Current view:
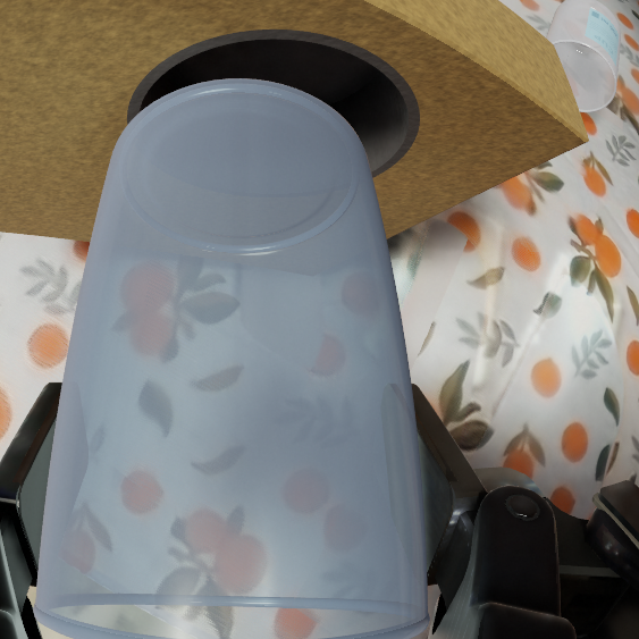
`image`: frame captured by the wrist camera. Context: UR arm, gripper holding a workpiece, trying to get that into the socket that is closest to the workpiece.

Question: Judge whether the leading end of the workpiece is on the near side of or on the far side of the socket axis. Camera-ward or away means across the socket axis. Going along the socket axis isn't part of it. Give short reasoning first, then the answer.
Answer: Leading end at [239, 178], socket at [273, 133]
Gap along the axis ≈ 12.0 mm
Pushed straight in, it lands at [239, 138]
Its miss has a component of 5.3 px to the far side
Scale that way ≈ 2.17 px/mm
Offset = 5.3 / 2.17 = 2.4 mm
Answer: far side

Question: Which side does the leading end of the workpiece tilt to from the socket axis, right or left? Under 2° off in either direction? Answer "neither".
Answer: neither

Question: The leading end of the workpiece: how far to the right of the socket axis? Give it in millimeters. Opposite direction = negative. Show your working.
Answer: Leading end at [239, 178], socket at [273, 133]
Gap along the axis ≈ 12.0 mm
Pushed straight in, it lands at [239, 138]
Its miss has a component of 34.1 px left
Scale that way ≈ 3.95 px/mm
Offset = 34.1 / 3.95 = 8.6 mm
Answer: -8.6

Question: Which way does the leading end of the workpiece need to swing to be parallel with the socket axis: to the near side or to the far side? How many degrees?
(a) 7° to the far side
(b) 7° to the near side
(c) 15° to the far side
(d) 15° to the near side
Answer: d
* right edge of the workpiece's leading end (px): [363, 180]
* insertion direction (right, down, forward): [0.03, -0.99, 0.15]
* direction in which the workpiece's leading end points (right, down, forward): [0.03, -0.92, 0.39]
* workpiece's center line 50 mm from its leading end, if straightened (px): [235, 382]
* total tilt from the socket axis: 15°
